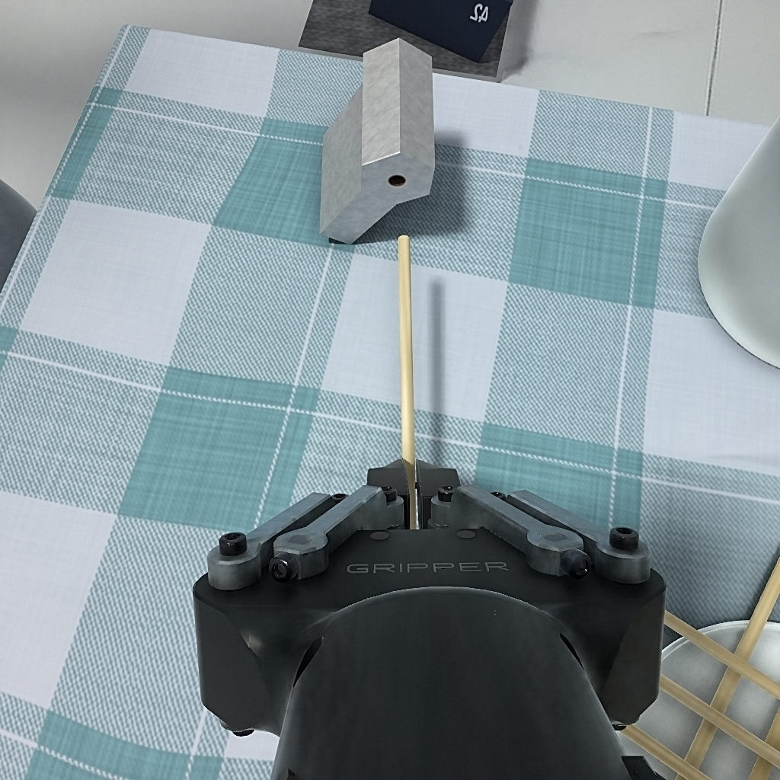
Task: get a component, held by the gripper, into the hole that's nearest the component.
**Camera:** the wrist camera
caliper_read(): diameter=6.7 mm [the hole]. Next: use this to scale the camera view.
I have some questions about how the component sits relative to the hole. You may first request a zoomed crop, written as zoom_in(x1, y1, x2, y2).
zoom_in(320, 120, 470, 270)
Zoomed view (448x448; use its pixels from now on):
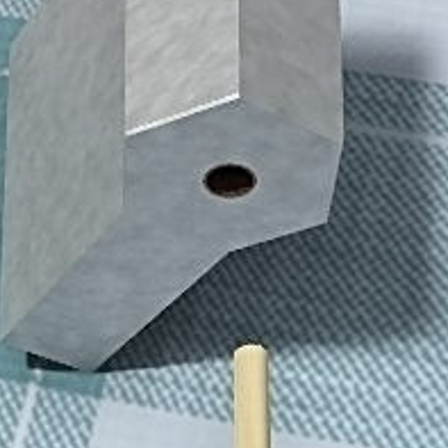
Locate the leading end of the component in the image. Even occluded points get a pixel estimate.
[251, 351]
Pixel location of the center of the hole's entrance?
[229, 181]
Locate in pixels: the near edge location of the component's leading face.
[251, 342]
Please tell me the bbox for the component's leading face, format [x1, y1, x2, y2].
[233, 342, 268, 359]
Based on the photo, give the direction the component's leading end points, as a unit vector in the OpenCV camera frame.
[-0.01, -0.97, 0.23]
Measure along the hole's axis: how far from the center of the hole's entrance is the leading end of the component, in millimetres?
25.1 mm
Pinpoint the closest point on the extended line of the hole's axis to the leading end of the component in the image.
[230, 333]
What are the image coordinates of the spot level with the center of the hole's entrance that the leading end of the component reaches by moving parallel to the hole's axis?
[249, 201]
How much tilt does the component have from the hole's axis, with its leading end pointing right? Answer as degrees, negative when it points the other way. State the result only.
-1
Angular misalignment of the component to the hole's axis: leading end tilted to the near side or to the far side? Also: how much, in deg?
5° to the near side
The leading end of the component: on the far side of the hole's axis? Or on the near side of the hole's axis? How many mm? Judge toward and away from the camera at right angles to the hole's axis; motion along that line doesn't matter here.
4.6 mm to the far side
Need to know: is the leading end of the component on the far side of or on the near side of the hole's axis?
Far side
